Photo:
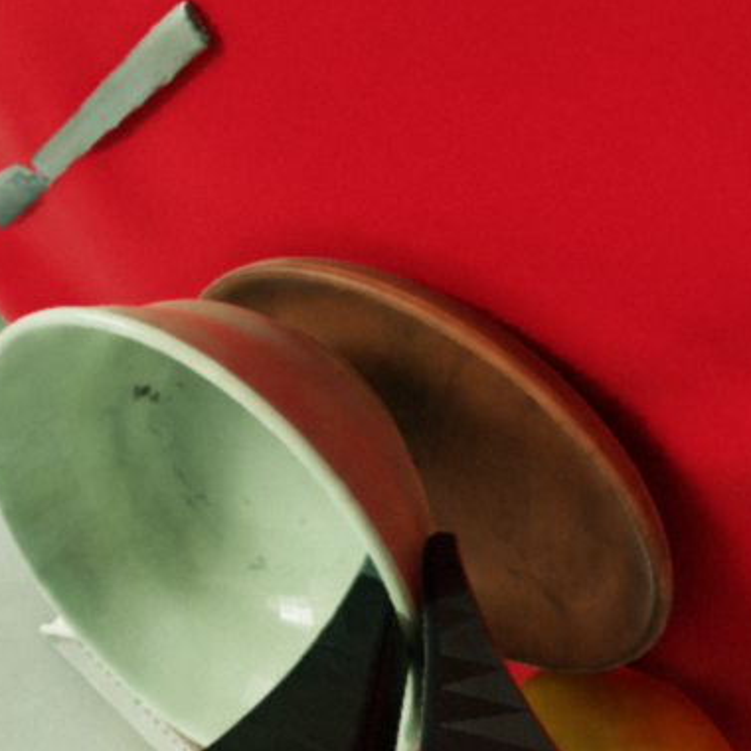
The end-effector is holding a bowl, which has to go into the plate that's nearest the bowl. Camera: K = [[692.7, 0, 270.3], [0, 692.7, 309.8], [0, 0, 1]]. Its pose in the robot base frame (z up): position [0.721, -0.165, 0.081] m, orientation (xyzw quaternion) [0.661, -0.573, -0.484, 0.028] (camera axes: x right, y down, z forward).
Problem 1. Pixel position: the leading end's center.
(275, 447)

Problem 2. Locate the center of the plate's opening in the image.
(378, 485)

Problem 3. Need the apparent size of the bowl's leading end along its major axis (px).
304

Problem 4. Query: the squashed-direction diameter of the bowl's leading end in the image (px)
197

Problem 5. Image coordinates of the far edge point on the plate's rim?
(314, 547)

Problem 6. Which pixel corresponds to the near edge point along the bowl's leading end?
(340, 353)

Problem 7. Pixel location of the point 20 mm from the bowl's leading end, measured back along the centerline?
(234, 490)

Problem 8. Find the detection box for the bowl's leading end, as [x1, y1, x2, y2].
[161, 311, 415, 569]

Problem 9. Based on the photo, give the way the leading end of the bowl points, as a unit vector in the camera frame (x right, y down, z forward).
[0.54, -0.41, 0.73]

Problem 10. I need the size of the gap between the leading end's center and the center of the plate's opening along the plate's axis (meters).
0.0134

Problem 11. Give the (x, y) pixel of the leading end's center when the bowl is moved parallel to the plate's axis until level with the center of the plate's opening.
(303, 415)

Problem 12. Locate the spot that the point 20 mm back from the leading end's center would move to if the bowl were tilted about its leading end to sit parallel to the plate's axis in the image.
(230, 500)

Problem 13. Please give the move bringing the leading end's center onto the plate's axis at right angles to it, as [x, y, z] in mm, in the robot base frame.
[-15.5, -24.8, 0.0]

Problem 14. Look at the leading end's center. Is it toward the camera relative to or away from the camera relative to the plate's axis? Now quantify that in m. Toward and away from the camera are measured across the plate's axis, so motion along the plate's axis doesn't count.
0.0041 m toward

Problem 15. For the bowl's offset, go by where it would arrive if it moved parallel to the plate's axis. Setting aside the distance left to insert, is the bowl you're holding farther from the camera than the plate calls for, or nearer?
Nearer

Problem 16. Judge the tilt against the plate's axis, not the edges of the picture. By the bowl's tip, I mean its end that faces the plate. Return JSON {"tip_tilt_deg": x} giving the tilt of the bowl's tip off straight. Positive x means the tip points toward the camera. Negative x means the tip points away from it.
{"tip_tilt_deg": -16}

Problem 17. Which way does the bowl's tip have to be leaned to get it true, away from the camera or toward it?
Toward

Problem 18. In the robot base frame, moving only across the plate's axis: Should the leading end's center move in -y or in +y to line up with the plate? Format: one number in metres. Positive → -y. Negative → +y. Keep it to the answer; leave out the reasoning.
0.0248

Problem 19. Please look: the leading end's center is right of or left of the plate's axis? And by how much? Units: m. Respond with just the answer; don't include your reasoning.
0.0290 m left

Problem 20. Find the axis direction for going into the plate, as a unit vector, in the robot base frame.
[0.00, 0.00, -1.00]
